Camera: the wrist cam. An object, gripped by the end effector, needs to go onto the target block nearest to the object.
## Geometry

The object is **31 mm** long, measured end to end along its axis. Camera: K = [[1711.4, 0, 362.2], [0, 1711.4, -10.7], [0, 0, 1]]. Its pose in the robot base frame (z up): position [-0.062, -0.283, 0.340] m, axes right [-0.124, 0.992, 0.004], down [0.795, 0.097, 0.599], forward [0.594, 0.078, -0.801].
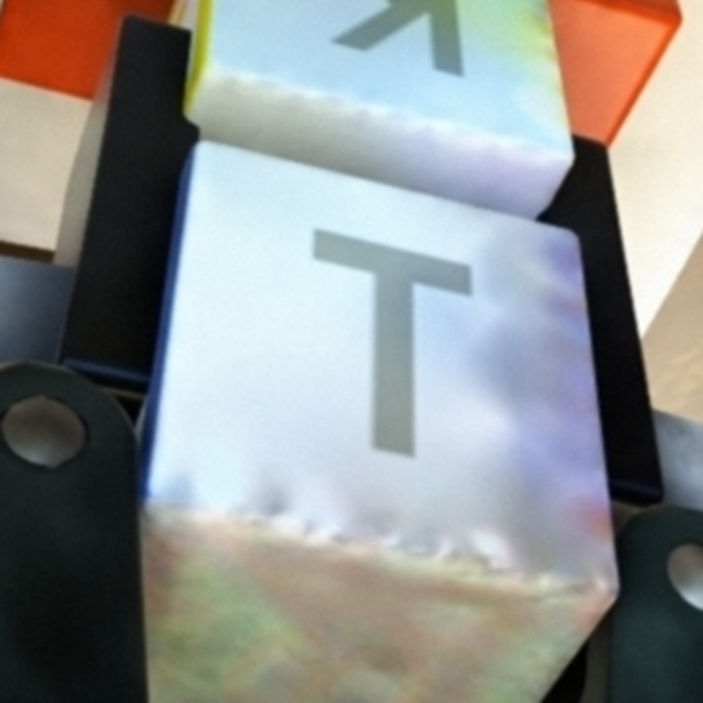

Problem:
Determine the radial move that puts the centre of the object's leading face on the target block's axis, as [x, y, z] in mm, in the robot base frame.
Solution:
[-2.3, 0.0, 0.0]
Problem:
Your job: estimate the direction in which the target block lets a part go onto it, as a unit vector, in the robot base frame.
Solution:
[0.00, 0.00, -1.00]
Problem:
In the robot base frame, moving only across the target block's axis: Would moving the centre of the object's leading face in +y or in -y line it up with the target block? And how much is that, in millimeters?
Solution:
0 mm
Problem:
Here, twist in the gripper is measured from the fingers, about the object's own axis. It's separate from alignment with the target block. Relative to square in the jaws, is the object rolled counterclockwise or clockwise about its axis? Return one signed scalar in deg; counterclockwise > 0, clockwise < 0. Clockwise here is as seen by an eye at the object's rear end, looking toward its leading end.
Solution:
0
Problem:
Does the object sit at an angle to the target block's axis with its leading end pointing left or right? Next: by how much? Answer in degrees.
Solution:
1° right
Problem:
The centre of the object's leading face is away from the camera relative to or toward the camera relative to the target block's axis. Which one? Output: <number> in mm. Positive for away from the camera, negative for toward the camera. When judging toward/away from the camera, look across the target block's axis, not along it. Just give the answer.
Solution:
2
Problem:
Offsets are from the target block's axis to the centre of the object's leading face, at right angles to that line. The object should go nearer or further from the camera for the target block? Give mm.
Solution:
Nearer, 2 mm.
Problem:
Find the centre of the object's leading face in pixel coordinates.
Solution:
[330, 312]
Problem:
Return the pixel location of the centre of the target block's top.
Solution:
[334, 246]
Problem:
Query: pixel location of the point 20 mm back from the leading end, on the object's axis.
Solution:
[321, 533]
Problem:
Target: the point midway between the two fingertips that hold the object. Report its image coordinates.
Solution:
[336, 155]
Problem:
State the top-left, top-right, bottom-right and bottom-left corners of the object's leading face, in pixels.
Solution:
[196, 127], [582, 227], [443, 468], [98, 390]
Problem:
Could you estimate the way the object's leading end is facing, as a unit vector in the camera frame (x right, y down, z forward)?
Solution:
[0.01, -0.60, 0.80]
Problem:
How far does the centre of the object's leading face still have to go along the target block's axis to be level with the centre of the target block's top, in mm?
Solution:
5 mm
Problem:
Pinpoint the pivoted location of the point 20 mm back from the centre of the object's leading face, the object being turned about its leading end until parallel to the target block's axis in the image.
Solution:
[326, 533]
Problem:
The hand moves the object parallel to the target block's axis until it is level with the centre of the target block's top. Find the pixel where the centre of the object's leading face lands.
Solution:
[330, 266]
